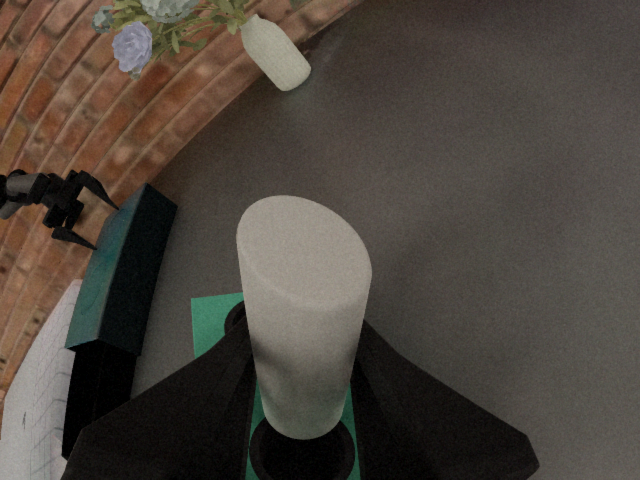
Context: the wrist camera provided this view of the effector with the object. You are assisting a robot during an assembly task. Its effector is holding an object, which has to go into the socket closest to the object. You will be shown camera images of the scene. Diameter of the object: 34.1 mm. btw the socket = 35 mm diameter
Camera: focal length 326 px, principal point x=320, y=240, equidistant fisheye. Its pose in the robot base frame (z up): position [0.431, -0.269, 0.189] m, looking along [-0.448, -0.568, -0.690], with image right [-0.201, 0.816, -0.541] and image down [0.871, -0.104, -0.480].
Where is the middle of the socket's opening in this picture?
x=302, y=450
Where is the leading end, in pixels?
x=303, y=405
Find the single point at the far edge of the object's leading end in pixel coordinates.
x=309, y=373
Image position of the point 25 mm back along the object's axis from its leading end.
x=303, y=375
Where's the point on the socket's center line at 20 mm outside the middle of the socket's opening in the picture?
x=306, y=435
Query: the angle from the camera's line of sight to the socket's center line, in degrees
17 degrees
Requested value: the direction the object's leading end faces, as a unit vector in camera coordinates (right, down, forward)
[-0.05, 0.83, 0.56]
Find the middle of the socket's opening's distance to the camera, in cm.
14.2 cm
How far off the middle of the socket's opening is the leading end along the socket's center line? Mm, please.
3.3 mm
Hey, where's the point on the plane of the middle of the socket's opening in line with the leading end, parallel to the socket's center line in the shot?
x=302, y=407
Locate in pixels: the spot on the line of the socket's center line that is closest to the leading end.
x=303, y=448
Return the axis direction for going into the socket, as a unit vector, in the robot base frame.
[0.45, -0.51, -0.73]
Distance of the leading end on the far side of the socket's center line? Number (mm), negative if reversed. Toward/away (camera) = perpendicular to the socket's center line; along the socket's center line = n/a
19.8
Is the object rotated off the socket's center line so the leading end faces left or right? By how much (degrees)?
right, 4 degrees
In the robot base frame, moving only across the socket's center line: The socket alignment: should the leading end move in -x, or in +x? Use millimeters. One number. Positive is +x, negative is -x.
17.6
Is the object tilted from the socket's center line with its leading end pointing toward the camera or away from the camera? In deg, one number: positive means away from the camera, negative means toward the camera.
-2
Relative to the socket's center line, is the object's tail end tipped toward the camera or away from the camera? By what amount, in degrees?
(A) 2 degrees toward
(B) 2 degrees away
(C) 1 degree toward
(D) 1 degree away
B
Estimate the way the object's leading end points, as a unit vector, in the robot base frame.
[0.48, -0.44, -0.76]
